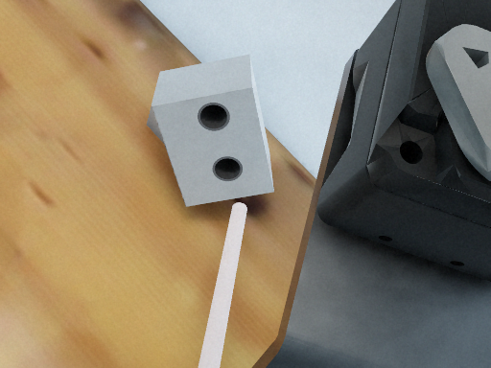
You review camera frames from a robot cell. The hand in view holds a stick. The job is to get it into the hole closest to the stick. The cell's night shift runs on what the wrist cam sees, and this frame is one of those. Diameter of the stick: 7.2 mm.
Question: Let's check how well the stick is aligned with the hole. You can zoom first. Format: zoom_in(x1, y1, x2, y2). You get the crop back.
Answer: zoom_in(190, 120, 300, 230)
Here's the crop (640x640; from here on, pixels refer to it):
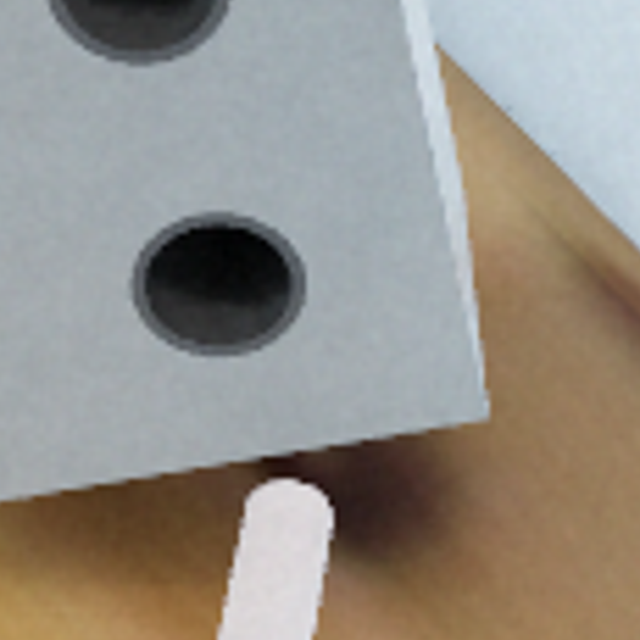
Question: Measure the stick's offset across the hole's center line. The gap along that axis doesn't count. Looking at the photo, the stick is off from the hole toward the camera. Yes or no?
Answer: No
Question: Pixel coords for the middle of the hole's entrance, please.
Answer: (218, 286)
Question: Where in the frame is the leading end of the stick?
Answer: (289, 511)
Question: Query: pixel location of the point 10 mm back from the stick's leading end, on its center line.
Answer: (275, 588)
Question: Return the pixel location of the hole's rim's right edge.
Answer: (292, 285)
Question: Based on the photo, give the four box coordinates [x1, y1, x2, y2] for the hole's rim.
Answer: [145, 225, 292, 345]
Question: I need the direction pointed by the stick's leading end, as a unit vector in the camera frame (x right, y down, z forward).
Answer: [0.11, -0.58, 0.81]
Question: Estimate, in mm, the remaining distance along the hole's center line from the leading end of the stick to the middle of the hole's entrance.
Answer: 27.5 mm
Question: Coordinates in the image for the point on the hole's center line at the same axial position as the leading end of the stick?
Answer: (217, 478)
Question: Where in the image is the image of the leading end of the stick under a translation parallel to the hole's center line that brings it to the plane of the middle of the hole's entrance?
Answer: (285, 318)
